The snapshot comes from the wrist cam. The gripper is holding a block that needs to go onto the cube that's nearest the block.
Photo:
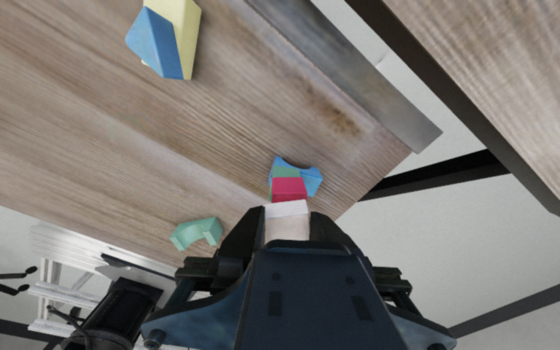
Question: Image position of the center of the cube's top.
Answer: (288, 208)
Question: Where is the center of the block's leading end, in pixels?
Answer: (287, 216)
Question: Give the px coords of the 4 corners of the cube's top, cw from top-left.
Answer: (271, 192), (307, 193), (304, 221), (271, 221)
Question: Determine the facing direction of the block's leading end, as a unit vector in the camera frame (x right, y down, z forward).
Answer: [0.00, -0.49, 0.87]
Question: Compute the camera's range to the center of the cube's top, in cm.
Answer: 14.3 cm
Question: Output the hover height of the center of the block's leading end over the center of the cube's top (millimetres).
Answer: 14.9 mm
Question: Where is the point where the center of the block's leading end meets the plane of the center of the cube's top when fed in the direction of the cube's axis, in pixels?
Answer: (286, 204)
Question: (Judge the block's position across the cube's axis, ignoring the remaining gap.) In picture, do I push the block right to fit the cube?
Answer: Yes
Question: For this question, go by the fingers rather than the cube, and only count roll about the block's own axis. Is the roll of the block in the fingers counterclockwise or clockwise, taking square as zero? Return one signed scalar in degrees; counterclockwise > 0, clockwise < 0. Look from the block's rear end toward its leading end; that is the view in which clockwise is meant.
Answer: 12
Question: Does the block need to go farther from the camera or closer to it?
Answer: Farther from the camera, by 4.6 mm.
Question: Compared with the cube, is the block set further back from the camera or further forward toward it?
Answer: Further forward
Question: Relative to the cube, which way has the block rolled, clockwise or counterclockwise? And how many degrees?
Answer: counterclockwise, 10°
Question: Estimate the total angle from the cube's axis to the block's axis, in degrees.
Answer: 2°
